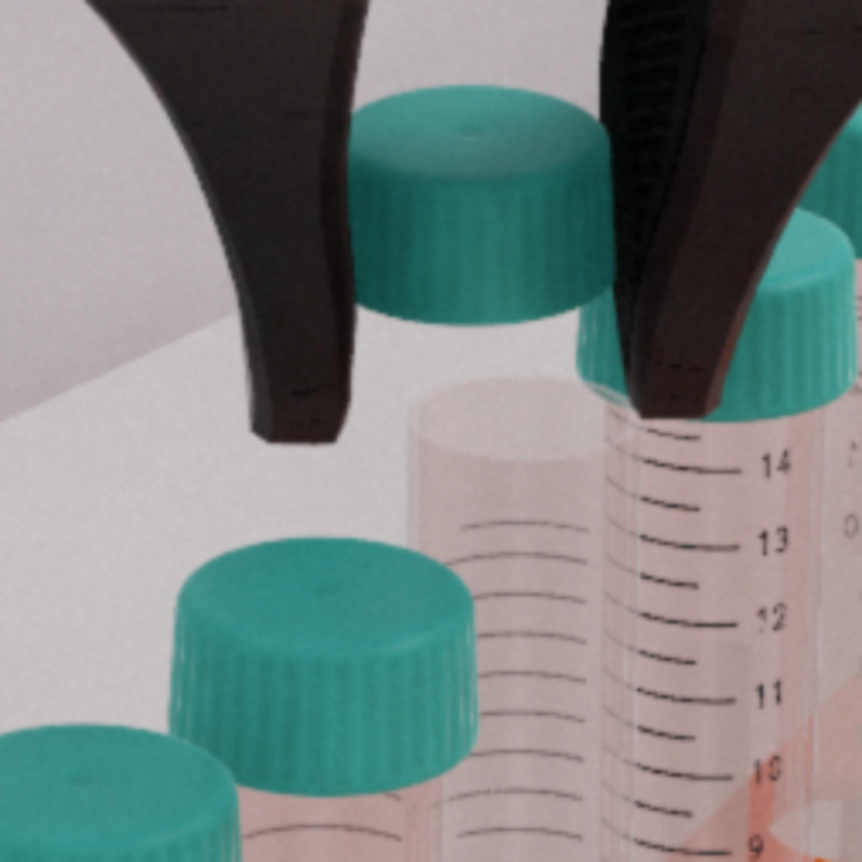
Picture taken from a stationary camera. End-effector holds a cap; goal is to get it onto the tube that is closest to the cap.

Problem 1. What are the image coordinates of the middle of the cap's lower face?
[470, 269]
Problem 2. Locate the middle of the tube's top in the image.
[524, 416]
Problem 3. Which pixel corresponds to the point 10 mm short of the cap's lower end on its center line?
[470, 140]
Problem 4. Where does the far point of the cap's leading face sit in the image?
[471, 212]
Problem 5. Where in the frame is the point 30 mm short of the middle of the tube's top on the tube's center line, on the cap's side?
[529, 19]
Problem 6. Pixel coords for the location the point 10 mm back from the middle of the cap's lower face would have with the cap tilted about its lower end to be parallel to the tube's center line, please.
[472, 138]
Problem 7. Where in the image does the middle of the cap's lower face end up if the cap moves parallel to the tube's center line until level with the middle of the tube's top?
[469, 377]
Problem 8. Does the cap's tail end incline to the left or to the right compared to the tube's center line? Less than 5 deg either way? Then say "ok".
ok
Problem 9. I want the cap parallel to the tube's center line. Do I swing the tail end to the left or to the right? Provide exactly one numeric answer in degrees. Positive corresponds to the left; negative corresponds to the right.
-1
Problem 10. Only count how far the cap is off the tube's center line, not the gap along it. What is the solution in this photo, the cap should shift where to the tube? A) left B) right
B
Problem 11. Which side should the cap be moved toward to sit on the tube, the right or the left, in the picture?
right
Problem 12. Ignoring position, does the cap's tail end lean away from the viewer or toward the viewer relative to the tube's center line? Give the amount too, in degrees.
2 deg toward
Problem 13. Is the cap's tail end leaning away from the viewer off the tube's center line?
No
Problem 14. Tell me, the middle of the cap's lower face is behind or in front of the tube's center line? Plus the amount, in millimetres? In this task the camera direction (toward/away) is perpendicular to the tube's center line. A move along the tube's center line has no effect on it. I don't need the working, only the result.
7.4 mm behind
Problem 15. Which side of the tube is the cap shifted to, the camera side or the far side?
The far side, 7.4 mm.
